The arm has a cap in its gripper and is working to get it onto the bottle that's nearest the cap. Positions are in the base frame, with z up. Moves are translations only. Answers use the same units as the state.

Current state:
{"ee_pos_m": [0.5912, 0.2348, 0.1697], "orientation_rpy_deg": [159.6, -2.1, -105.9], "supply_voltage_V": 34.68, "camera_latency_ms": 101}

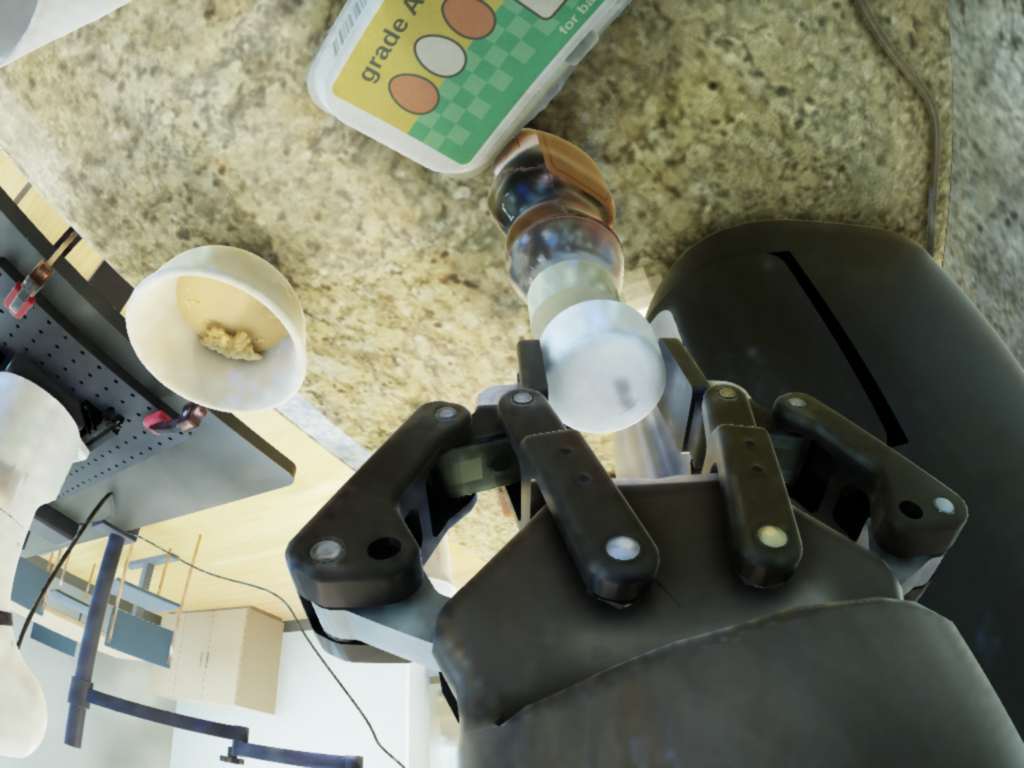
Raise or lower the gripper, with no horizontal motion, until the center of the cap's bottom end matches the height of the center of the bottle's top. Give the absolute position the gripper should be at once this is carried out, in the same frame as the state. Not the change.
[0.5912, 0.2348, 0.1498]
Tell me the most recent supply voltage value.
34.68 V
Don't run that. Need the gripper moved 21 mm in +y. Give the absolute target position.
[0.5912, 0.2558, 0.1697]
